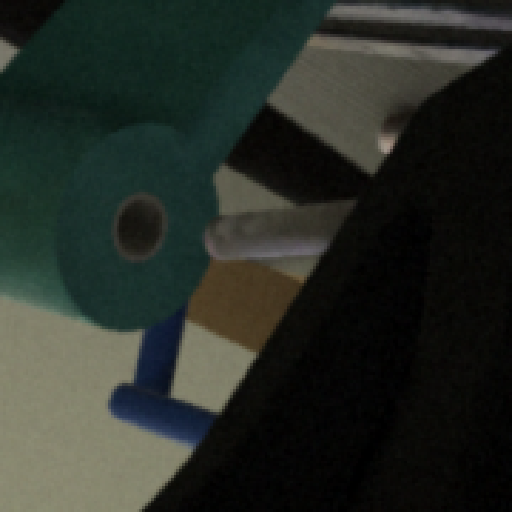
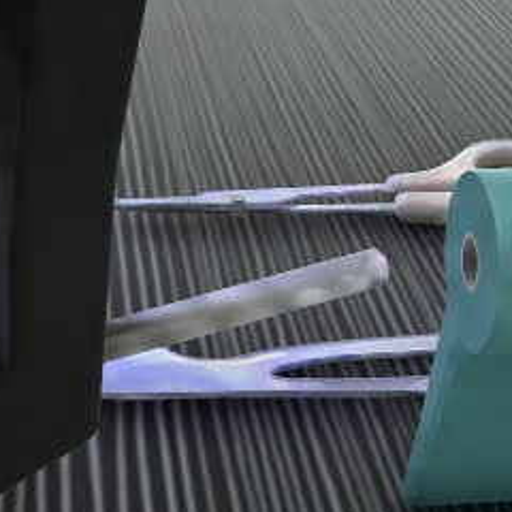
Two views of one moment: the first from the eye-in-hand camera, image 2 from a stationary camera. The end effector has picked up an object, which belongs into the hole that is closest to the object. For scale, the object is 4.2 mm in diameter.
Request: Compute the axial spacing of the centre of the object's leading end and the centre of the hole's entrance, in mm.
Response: 9

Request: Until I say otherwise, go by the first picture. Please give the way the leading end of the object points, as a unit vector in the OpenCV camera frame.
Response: [-0.44, 0.13, 0.89]

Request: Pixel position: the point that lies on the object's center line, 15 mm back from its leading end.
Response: (296, 230)

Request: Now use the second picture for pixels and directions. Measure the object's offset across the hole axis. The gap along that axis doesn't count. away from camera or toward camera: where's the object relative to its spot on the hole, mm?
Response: away from camera, 2 mm

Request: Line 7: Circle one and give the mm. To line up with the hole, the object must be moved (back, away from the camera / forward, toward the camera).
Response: Forward, toward the camera, 2 mm

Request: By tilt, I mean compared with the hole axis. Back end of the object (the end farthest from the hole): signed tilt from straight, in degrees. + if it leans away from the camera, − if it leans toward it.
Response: -15°

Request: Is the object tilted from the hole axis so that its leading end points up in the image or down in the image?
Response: up

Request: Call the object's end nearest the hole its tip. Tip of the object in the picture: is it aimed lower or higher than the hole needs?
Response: higher

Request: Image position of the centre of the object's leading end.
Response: (381, 265)

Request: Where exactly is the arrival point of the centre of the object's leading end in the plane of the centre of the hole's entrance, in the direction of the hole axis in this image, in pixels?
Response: (464, 263)

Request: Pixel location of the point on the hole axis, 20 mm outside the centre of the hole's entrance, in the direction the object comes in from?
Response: (288, 266)

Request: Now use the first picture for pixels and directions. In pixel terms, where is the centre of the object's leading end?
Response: (222, 238)

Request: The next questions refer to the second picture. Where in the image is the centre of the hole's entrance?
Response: (469, 261)

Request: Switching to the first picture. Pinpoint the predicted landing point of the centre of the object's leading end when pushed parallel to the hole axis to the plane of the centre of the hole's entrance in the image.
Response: (157, 223)

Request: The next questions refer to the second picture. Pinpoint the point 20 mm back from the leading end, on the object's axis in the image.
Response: (215, 312)

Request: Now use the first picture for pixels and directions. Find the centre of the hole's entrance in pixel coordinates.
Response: (140, 227)

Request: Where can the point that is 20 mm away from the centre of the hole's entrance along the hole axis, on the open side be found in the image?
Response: (282, 260)
